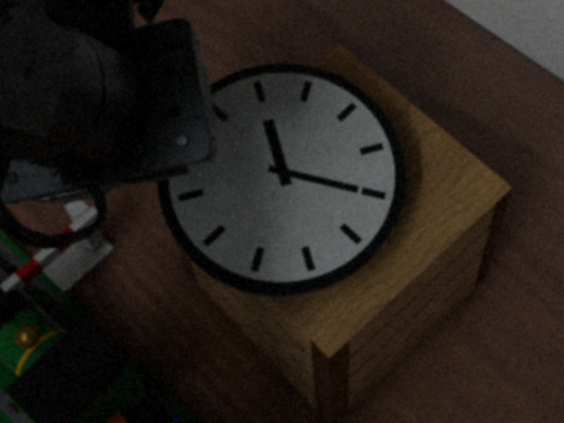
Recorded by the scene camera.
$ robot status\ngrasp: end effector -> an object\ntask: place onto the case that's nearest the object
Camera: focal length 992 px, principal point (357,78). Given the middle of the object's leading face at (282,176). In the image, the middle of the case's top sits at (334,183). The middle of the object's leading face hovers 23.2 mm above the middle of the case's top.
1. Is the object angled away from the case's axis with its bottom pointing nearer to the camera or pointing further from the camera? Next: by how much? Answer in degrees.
further, 7°

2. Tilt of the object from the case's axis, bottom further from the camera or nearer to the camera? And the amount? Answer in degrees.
further, 7°

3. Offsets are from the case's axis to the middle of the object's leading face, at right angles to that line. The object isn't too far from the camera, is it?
No, it isn't.

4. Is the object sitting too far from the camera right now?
No

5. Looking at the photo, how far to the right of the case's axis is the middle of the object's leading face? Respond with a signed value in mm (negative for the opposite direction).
-29

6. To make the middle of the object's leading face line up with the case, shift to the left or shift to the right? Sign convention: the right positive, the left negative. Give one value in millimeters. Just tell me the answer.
29
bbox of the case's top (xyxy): [155, 41, 513, 359]
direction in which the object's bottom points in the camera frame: [-0.07, 0.47, 0.88]
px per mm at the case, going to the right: 1.7
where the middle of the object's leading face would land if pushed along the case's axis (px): (284,197)
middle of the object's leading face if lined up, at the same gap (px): (334,163)
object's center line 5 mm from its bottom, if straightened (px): (282,172)
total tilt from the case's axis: 8°
